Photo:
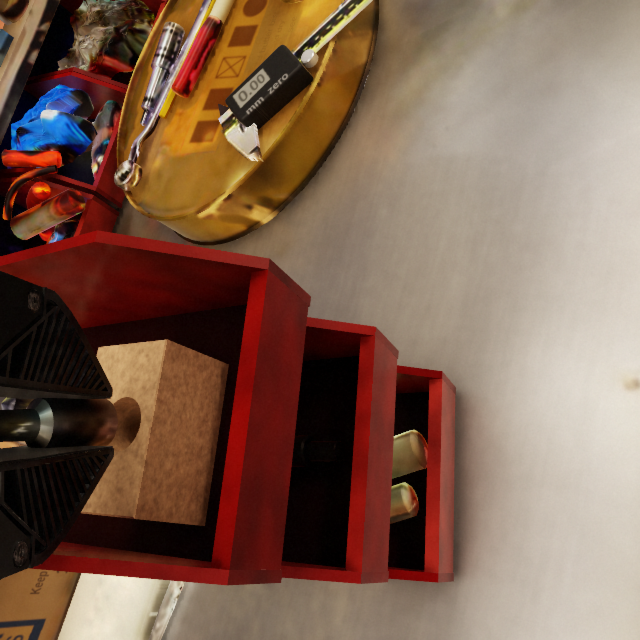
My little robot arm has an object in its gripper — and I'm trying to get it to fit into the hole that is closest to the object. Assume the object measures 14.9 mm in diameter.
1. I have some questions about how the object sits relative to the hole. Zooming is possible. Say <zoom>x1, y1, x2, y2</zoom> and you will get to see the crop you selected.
<zoom>0, 350, 250, 600</zoom>
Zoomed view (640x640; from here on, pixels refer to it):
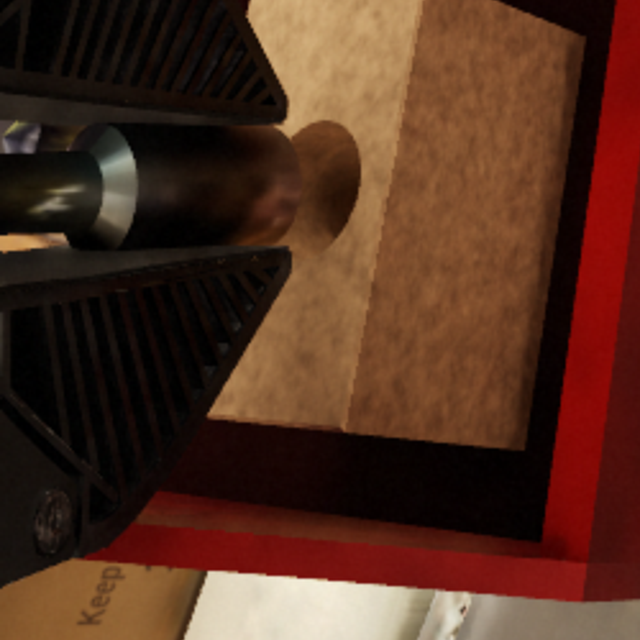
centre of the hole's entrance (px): [310, 190]
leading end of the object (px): [260, 185]
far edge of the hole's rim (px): [266, 179]
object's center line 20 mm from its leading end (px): [110, 190]
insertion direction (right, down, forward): [0.54, 0.32, 0.78]
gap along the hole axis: 12.3 mm
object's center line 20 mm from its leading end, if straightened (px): [117, 151]
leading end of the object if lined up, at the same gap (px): [232, 170]
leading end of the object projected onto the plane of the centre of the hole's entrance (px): [338, 204]
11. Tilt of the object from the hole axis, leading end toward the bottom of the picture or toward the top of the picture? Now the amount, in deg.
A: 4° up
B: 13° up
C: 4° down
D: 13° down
B
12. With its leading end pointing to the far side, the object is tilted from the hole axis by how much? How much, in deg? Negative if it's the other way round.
1
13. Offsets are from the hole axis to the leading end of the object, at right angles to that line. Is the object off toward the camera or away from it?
toward
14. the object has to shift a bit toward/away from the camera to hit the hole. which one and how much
away, 6.1 mm
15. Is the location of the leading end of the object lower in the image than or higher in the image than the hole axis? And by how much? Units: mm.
1.0 mm lower
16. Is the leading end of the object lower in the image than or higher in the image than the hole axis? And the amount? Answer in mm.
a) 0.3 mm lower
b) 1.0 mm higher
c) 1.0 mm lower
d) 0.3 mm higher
c
